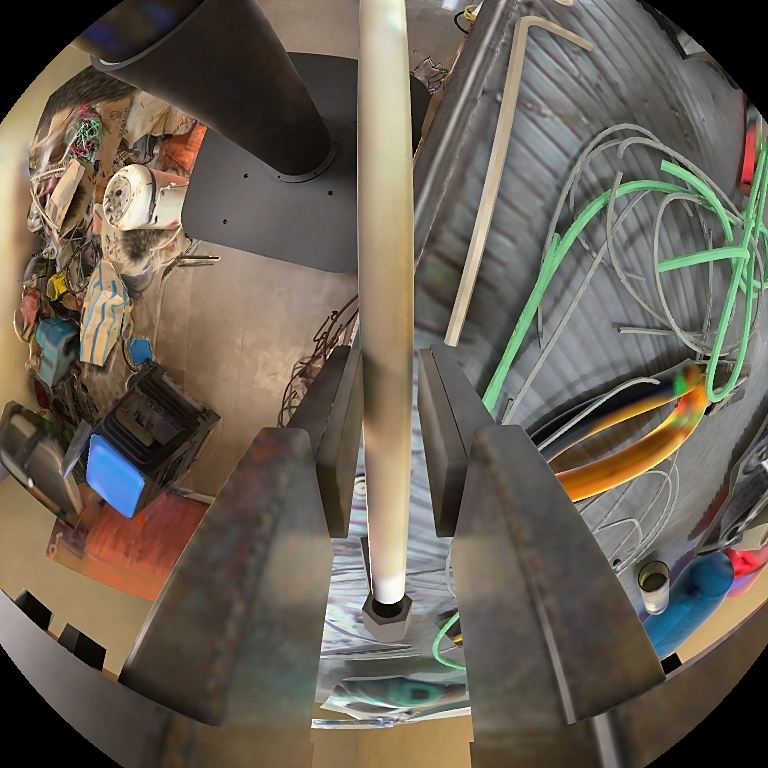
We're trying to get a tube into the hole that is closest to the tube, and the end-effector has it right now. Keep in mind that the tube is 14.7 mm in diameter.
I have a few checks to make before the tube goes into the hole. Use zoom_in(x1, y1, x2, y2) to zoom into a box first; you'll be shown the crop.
zoom_in(320, 500, 460, 640)
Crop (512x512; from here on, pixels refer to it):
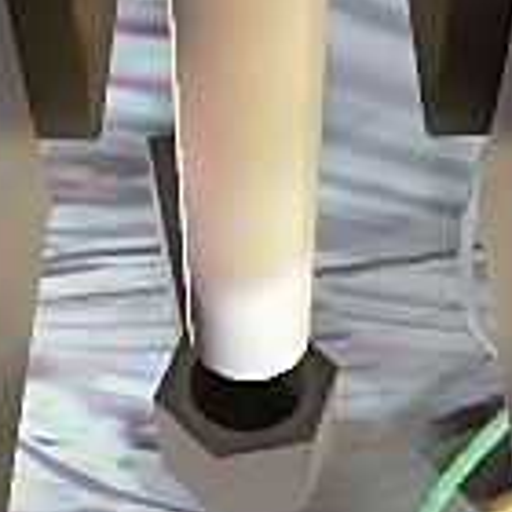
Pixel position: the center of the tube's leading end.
(249, 335)
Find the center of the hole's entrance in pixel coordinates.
(246, 382)
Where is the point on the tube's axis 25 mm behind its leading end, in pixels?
(249, 215)
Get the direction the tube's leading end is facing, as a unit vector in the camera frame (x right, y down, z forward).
[0.01, 0.95, 0.32]
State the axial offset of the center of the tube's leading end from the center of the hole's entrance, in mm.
16.6
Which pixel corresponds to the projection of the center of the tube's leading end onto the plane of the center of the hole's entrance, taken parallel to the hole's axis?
(250, 392)
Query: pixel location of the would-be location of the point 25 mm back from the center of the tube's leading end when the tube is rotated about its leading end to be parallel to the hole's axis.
(248, 228)
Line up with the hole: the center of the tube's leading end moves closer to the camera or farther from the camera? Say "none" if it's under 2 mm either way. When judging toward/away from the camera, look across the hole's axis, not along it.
none
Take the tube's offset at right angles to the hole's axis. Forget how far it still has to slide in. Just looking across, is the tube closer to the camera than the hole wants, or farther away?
closer
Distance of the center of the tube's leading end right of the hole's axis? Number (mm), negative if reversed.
0.4
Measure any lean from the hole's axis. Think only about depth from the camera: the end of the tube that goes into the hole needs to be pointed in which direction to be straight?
Away from the camera
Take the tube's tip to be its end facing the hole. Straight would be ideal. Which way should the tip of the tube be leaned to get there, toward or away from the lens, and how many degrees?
Away from the lens, 4°
